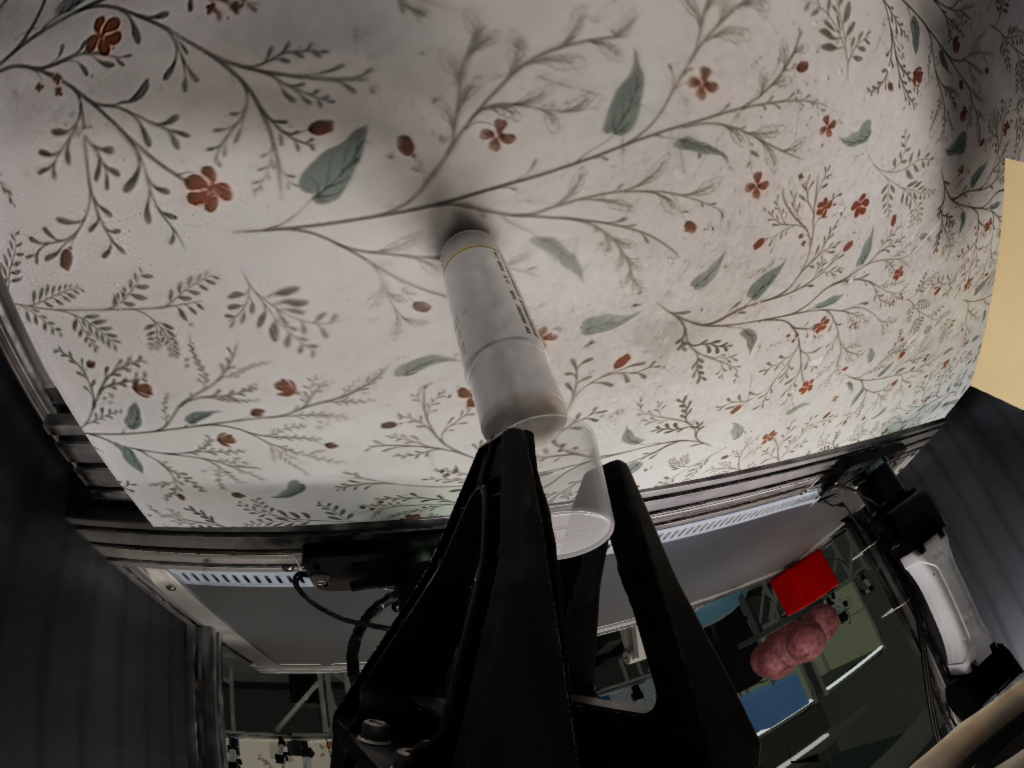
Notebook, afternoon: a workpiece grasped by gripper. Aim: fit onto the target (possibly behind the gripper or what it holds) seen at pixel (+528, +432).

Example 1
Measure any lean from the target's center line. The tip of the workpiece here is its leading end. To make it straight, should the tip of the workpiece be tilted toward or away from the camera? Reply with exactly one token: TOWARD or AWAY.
TOWARD

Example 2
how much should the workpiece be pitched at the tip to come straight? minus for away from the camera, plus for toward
+3°

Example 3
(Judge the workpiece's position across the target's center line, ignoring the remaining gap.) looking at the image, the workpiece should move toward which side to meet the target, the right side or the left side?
the left side

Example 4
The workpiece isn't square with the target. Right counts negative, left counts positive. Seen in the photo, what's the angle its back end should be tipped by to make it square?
-8°

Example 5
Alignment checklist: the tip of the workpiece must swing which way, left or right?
left
